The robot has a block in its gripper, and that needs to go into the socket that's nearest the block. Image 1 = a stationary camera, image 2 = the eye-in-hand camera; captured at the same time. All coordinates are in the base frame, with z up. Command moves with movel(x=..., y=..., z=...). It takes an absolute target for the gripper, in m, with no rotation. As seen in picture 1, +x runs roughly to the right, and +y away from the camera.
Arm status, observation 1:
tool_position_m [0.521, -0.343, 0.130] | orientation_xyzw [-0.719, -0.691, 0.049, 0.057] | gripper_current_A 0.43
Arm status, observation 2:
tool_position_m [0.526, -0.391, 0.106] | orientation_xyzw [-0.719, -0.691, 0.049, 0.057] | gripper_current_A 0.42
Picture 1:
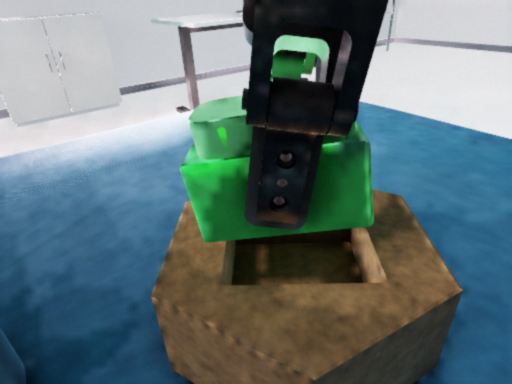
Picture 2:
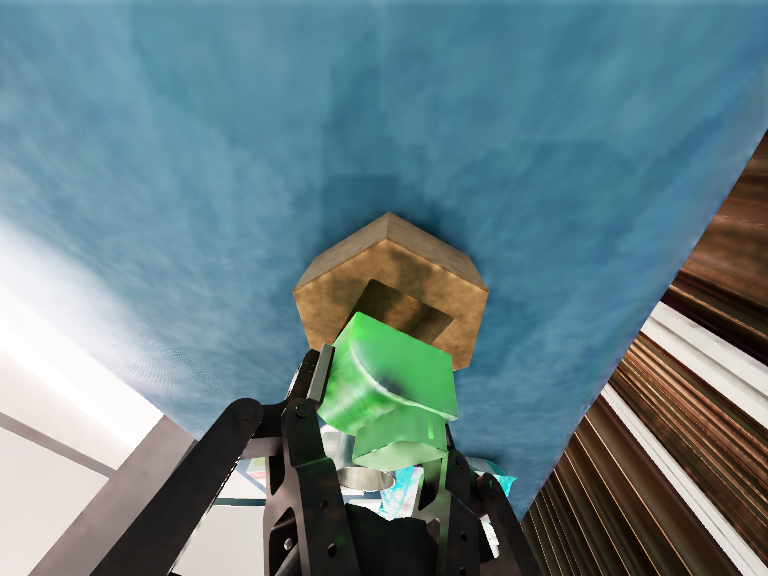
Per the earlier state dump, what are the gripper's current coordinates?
[0.526, -0.391, 0.106]

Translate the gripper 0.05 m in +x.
movel(x=0.576, y=-0.391, z=0.106)
